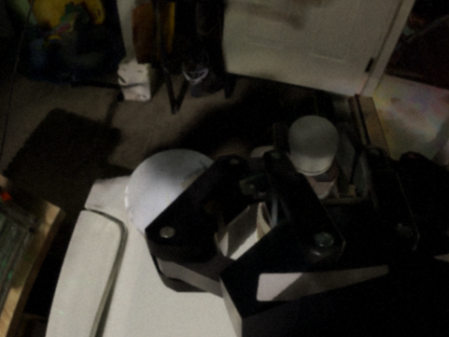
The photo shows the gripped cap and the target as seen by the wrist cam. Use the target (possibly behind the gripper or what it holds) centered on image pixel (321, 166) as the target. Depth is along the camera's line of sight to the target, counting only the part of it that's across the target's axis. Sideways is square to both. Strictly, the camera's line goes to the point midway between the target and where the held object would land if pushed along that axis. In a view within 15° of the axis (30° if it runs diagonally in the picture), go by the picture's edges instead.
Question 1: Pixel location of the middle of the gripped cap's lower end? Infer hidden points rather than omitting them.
(309, 153)
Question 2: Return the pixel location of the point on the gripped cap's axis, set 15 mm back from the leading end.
(313, 140)
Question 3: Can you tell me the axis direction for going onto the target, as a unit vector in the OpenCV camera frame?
[-0.13, 0.65, 0.75]
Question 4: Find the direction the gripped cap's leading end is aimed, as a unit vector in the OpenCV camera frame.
[-0.04, 0.54, 0.84]
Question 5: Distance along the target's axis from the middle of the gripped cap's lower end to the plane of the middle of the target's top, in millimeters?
9.9 mm
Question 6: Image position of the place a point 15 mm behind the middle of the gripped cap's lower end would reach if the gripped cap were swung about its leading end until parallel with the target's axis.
(315, 137)
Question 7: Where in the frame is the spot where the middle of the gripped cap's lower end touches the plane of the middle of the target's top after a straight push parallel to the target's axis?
(305, 161)
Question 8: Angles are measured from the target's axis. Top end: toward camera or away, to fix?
away
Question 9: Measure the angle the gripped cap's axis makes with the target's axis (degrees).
10
